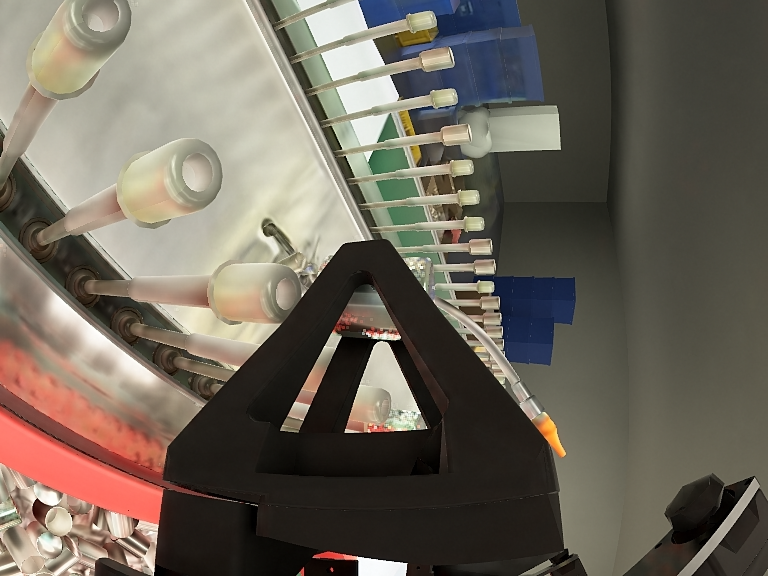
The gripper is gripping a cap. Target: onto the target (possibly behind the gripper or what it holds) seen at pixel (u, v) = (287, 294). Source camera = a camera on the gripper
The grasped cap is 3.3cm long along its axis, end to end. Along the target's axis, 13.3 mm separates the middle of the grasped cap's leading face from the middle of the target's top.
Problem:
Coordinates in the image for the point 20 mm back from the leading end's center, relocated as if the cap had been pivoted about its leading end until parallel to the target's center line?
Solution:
(386, 298)

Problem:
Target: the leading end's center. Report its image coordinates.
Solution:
(329, 295)

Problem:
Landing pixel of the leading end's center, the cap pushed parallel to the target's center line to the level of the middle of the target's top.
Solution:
(297, 293)

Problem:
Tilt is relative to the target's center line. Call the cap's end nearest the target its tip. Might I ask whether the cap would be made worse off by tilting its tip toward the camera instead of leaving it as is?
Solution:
Yes

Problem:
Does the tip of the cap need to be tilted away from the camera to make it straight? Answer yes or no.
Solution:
yes

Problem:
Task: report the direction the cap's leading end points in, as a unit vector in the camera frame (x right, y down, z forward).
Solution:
[-0.98, -0.04, 0.20]

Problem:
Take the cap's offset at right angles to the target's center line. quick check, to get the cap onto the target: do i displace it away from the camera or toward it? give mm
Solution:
toward the camera, 5.5 mm

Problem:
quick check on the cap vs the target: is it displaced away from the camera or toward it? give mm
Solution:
away from the camera, 5.5 mm

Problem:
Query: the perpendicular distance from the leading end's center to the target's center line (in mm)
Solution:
5.5 mm
